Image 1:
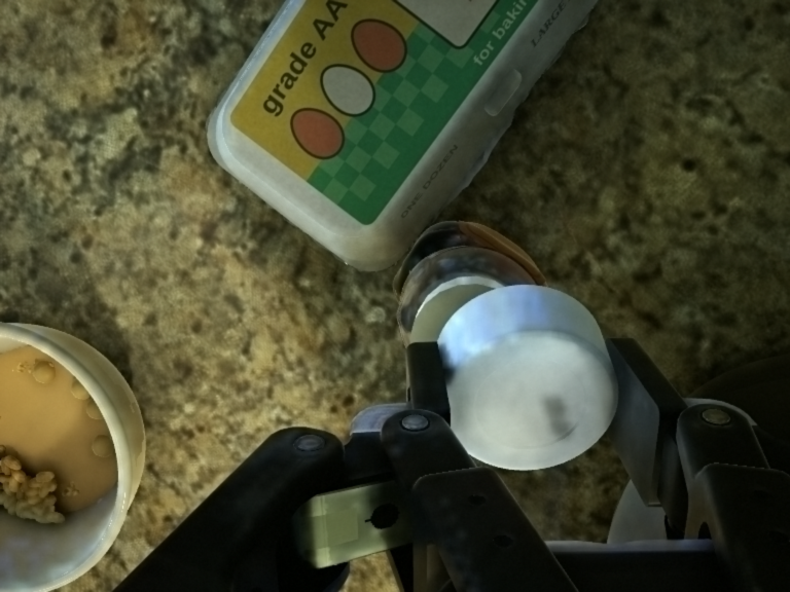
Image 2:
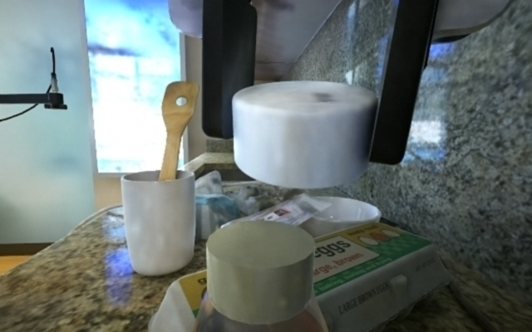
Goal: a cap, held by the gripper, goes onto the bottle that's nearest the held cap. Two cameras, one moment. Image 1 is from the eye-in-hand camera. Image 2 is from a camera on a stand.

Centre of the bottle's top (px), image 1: (470, 344)
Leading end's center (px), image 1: (518, 357)
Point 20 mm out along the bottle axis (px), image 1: (470, 362)
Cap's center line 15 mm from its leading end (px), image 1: (527, 395)
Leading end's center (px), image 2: (300, 153)
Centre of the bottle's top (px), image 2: (260, 239)
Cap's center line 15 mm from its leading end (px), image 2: (302, 106)
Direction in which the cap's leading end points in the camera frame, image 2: [0.03, 0.88, 0.47]
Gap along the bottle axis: 28.7 mm
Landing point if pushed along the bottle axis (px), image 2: (297, 240)
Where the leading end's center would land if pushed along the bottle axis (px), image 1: (511, 332)

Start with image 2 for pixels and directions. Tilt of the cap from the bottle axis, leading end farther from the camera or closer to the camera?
Farther

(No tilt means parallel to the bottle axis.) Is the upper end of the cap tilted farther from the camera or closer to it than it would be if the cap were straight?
closer

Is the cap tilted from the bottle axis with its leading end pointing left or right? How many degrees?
Right, 1 degree
